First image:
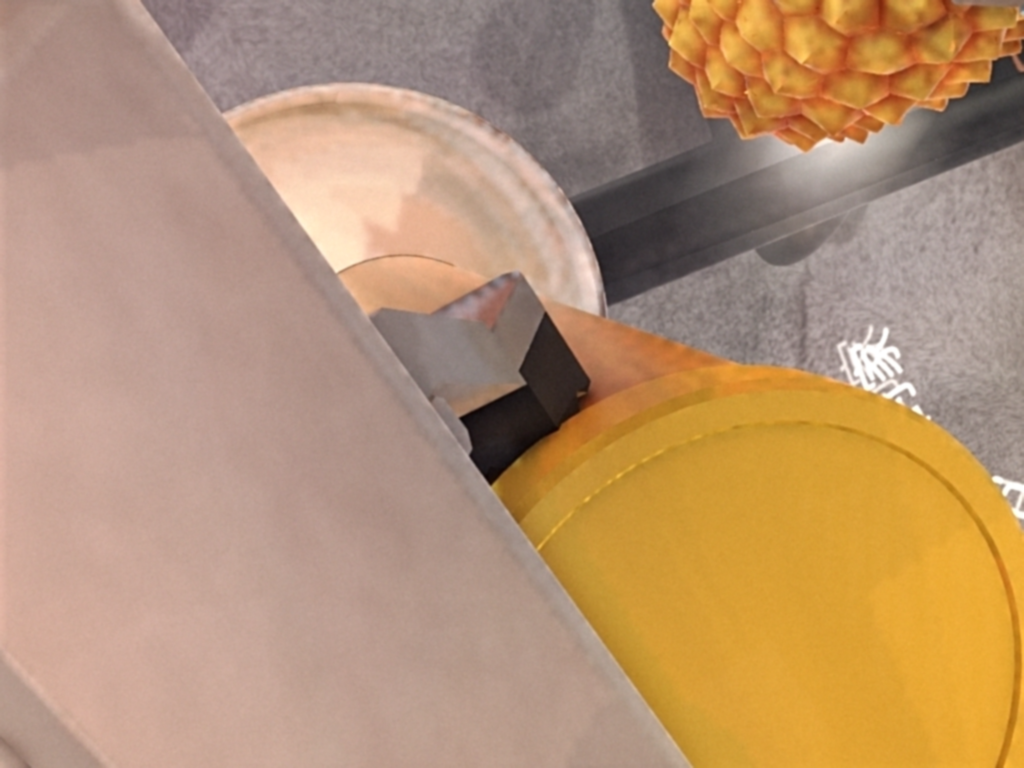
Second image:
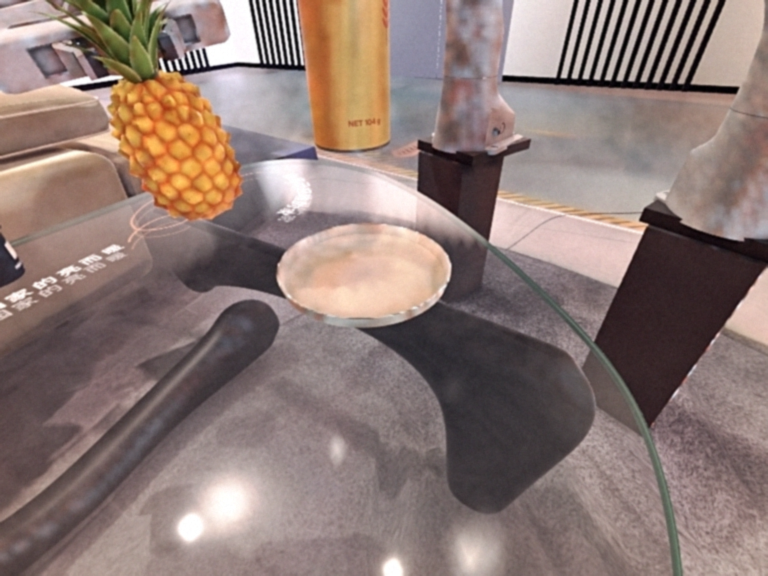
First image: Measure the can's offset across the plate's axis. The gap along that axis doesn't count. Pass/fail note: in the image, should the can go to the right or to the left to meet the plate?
To the right
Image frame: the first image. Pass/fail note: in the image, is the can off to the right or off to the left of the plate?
Off to the left
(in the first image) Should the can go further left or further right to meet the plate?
right
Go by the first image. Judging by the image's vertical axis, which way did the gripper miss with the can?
Up
